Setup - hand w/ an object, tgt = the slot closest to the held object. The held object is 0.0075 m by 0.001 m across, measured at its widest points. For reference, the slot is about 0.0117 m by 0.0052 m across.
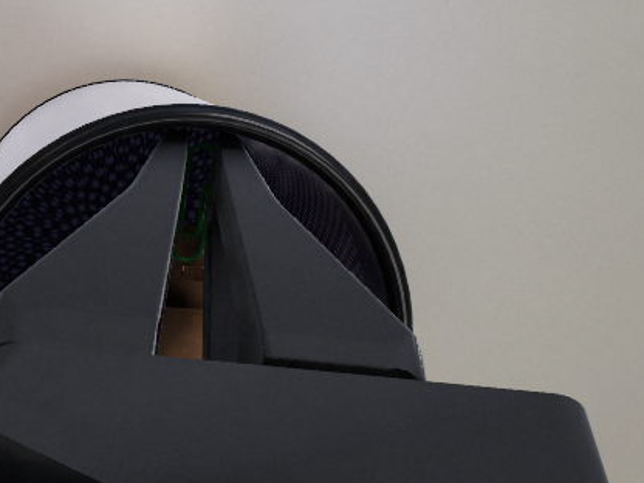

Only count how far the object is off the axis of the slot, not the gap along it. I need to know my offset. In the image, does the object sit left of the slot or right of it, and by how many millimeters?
Left of it, 5.4 mm
